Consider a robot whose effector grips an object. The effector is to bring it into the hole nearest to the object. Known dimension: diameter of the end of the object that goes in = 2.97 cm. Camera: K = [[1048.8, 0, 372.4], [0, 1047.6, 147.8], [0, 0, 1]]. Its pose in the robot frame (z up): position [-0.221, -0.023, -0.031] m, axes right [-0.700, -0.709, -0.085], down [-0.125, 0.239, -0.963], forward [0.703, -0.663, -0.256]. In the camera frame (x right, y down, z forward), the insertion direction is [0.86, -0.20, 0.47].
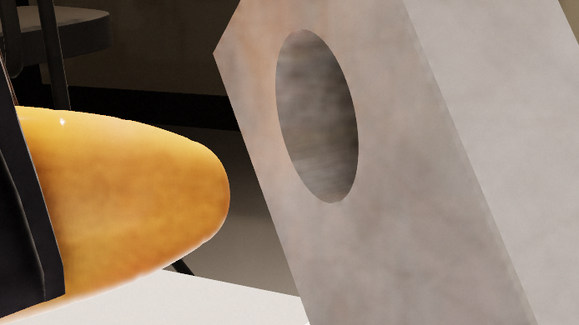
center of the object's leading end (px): [228, 188]
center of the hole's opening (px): [314, 117]
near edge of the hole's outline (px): [353, 106]
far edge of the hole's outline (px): [280, 126]
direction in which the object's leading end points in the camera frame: [0.94, -0.09, 0.33]
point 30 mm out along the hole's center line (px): [149, 151]
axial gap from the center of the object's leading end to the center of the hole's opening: 1.49 cm
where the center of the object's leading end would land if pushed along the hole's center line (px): [303, 171]

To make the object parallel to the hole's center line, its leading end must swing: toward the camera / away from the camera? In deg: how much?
away, 9°

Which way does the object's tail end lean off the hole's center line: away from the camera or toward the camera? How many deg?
away, 9°

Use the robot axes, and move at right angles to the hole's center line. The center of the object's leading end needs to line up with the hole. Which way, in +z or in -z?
+z

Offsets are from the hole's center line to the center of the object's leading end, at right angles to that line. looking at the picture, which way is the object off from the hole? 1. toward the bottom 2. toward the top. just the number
1

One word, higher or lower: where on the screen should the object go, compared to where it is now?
higher

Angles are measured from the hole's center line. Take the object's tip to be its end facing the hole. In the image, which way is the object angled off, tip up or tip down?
Tip down

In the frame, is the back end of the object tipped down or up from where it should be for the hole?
up

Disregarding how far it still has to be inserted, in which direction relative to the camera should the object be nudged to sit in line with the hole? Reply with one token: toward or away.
toward

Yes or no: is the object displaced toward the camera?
No

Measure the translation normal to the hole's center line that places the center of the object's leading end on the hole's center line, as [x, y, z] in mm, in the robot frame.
[-6.6, 1.7, 11.2]

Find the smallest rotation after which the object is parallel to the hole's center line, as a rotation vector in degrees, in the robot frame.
[-4, 1, 10]
